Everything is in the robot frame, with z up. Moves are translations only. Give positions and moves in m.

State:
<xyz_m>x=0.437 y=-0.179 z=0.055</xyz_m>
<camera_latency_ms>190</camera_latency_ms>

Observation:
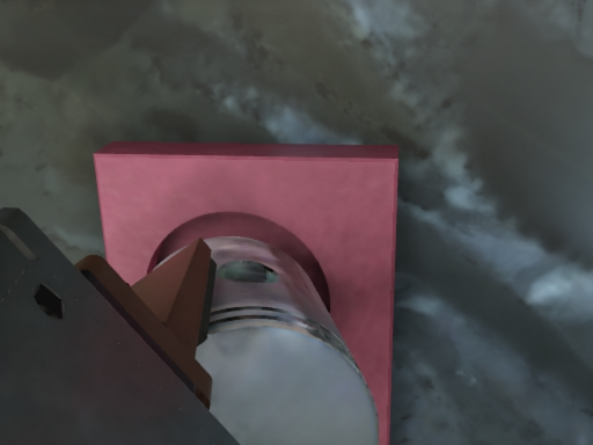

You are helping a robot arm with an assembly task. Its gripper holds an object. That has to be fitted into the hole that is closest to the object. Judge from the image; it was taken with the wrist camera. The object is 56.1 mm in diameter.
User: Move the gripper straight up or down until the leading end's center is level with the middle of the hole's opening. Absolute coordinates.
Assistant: x=0.437 y=-0.179 z=0.045
